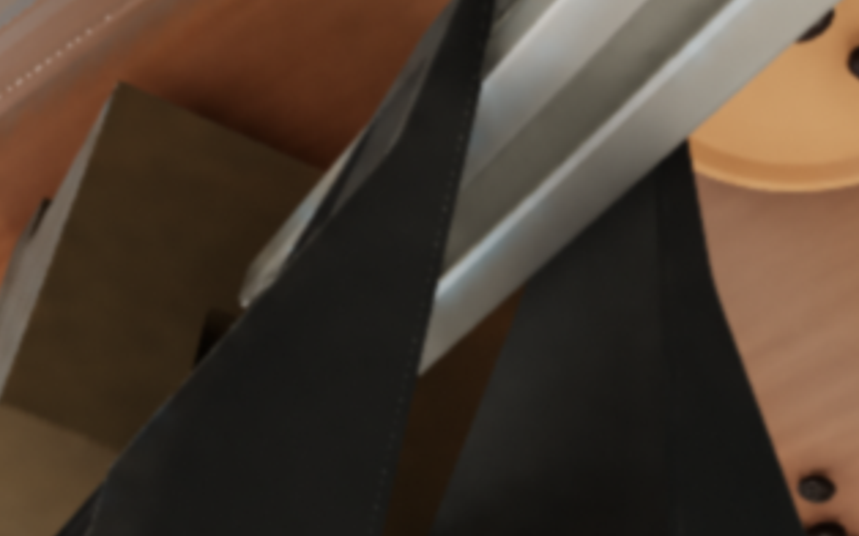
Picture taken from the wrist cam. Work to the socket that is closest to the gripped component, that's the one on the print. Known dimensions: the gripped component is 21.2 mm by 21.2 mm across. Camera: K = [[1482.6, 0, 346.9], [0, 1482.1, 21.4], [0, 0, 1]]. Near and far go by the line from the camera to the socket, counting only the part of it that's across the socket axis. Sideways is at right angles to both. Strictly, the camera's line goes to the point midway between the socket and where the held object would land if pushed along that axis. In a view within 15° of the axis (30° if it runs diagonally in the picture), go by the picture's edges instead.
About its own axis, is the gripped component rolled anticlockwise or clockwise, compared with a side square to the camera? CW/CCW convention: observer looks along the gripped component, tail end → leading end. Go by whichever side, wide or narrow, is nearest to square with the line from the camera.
anticlockwise
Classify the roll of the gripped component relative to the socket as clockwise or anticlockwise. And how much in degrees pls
2° clockwise
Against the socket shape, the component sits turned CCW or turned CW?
CW
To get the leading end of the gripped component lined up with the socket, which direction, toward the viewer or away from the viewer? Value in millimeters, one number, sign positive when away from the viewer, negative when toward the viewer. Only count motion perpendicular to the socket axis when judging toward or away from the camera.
-3.1
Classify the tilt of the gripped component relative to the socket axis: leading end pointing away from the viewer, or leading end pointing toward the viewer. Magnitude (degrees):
6° away
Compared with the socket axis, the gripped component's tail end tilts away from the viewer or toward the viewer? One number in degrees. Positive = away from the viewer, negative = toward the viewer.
-6
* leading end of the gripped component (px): (297, 350)
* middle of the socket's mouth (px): (263, 393)
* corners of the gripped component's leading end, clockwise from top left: (251, 260), (377, 321), (346, 445), (210, 382)
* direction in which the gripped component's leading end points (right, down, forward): [-0.43, 0.58, 0.69]
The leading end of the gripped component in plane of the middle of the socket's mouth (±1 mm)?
no
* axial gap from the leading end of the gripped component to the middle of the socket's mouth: 8.3 mm
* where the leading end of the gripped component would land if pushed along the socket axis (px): (273, 380)
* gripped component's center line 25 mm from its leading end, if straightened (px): (377, 250)
